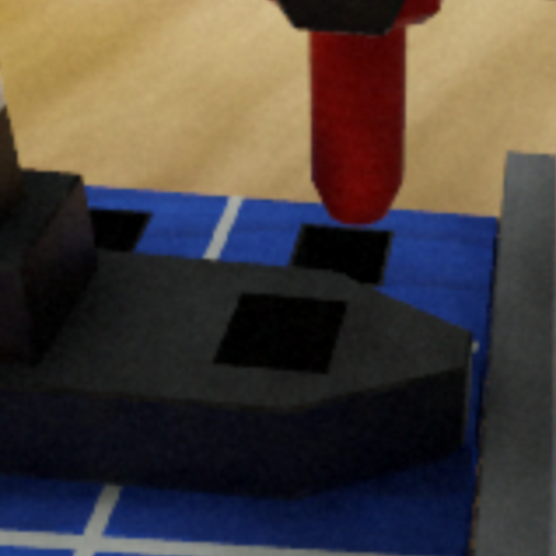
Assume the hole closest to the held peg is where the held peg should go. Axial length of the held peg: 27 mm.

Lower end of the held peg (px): (357,214)
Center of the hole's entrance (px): (282,331)
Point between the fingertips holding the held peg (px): (360,0)
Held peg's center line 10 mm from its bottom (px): (358,81)
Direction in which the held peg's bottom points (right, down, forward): [-0.08, 0.89, 0.45]
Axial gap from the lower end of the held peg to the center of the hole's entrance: 5.6 mm
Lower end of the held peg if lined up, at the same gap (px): (278,267)
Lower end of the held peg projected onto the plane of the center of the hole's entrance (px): (358,276)
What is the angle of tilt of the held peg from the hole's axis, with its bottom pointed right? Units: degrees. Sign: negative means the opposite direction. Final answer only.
-1
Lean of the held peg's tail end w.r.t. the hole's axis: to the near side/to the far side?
Far side
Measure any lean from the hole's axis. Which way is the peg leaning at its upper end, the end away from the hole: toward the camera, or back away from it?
Back away from it
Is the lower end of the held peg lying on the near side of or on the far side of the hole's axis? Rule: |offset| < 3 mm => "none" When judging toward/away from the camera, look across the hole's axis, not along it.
Far side
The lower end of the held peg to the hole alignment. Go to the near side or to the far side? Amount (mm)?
Near side, 5.7 mm
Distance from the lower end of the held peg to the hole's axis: 7.9 mm
